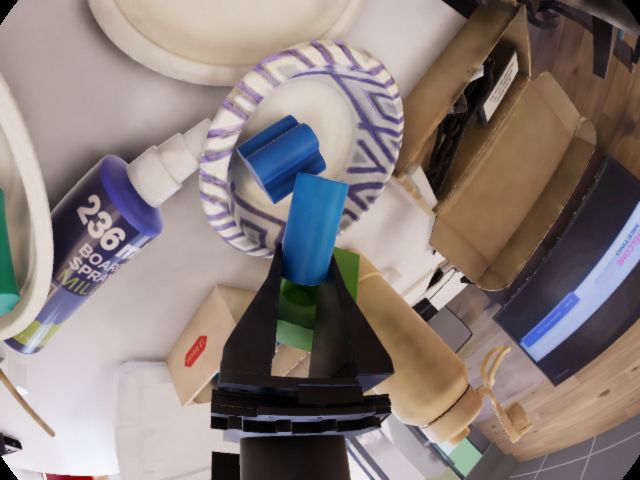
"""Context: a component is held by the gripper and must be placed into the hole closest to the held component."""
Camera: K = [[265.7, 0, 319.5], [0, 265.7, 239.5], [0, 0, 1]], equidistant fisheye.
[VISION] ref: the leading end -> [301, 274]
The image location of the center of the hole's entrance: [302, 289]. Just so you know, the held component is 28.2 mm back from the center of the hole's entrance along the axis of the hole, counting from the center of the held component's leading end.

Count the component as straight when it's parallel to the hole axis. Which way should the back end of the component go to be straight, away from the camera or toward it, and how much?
Toward the camera, 20 degrees.

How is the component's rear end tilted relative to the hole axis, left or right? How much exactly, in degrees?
Left, 5 degrees

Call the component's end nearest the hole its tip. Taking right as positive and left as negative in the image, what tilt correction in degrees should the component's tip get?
-5°

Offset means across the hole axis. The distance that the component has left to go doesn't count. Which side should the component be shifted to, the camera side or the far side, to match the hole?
The far side, 15 mm.
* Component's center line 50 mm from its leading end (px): [320, 192]
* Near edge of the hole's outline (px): [296, 305]
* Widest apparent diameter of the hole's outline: 44 px
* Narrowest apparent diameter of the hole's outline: 31 px
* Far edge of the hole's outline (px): [306, 275]
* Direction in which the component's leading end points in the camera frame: [-0.22, 0.94, 0.26]
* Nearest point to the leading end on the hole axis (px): [312, 261]
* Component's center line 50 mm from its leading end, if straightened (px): [324, 203]
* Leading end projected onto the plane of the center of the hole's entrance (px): [291, 303]
